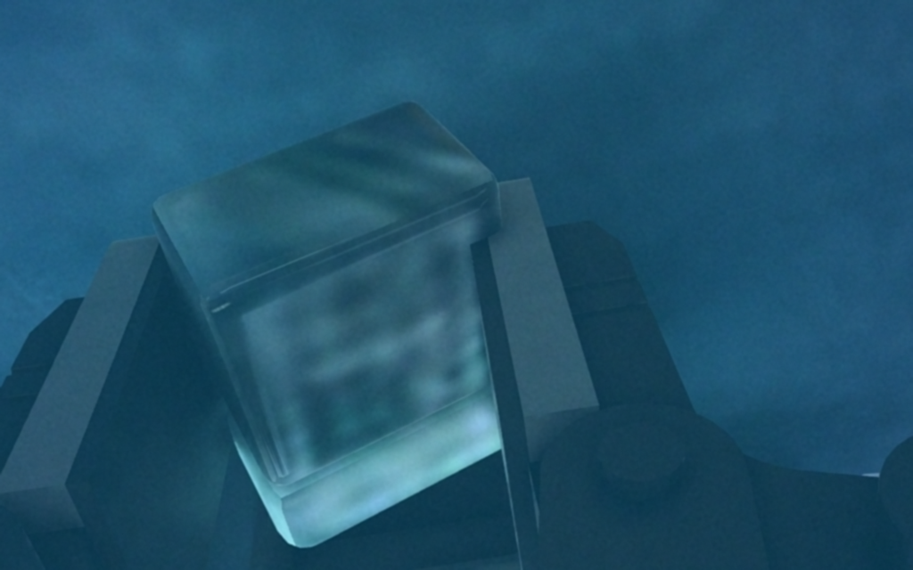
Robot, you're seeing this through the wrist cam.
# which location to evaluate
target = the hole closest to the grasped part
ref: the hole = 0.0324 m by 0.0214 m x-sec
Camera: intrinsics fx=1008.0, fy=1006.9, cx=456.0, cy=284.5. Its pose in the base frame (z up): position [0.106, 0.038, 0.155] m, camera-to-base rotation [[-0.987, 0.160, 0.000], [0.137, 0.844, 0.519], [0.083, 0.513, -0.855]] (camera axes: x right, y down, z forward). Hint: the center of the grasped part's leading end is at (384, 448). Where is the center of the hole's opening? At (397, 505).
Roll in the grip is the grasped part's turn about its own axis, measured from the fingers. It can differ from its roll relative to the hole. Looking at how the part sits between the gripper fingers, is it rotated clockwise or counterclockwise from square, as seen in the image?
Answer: Counterclockwise

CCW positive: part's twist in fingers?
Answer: +24°

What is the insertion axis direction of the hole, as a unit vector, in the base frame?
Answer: [0.01, 1.00, 0.00]

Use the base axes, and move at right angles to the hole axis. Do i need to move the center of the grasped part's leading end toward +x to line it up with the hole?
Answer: Yes

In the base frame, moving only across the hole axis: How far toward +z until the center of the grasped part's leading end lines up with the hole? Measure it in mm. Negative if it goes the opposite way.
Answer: -7.8

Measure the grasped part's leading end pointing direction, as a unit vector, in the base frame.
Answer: [0.02, 0.98, -0.21]

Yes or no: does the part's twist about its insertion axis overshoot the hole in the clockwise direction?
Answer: No

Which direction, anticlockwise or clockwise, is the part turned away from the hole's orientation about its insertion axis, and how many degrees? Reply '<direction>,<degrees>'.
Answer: anticlockwise,23

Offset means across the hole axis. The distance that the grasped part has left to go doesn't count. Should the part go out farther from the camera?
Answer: Yes

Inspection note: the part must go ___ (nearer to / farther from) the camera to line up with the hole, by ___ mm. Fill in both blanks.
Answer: Farther from, 7.8 mm

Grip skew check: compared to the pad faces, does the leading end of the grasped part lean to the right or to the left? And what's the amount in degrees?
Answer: Left, 1°

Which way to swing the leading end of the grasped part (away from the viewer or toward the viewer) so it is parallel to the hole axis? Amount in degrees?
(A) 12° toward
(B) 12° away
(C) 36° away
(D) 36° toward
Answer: A
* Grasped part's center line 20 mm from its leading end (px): (352, 319)
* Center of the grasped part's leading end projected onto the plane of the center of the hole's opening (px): (407, 551)
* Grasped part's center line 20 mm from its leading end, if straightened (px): (350, 293)
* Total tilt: 12°
